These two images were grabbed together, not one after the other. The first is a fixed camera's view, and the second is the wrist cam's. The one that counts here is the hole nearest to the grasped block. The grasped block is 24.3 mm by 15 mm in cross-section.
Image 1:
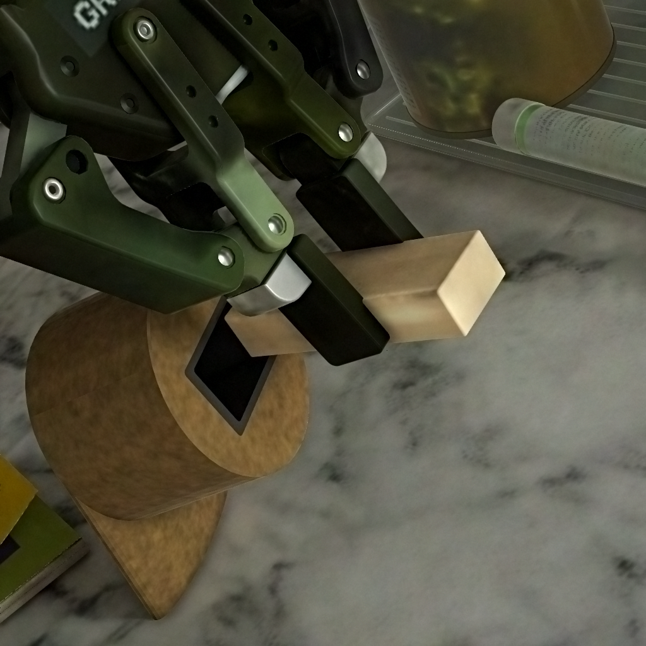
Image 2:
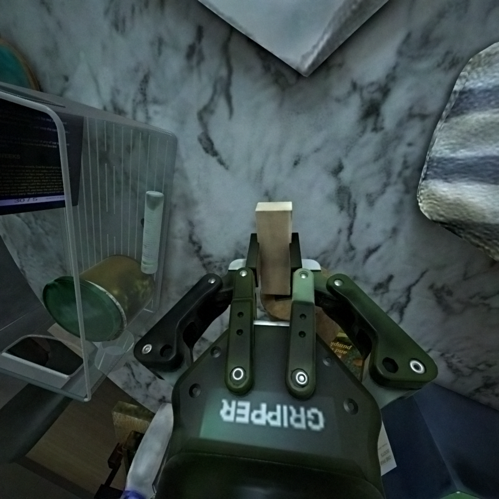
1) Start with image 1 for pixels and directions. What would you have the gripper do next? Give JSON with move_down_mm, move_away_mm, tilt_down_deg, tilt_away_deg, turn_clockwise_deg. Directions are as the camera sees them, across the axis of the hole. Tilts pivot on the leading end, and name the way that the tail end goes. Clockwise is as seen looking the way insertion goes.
{"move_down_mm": 10.6, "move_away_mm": -12.3, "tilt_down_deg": -11, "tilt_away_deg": 10, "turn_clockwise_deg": -2}
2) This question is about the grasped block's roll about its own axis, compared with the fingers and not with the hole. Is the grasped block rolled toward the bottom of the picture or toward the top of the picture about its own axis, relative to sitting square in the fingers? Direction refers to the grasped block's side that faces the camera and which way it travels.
Up
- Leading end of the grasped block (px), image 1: [258, 309]
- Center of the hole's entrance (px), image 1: [233, 360]
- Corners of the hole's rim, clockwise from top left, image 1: [227, 300], [271, 351], [239, 422], [193, 370]
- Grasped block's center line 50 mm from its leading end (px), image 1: [392, 292]
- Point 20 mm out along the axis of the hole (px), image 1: [288, 338]
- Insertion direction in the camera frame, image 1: [-0.76, 0.31, 0.56]
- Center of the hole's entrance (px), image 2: [295, 287]
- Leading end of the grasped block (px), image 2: [276, 288]
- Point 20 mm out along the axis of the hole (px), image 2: [289, 271]
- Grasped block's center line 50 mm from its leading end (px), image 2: [274, 239]
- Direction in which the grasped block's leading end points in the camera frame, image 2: [0.08, 0.84, 0.54]
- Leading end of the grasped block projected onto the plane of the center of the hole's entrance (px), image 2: [277, 292]
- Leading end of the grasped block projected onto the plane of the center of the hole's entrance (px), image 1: [243, 315]
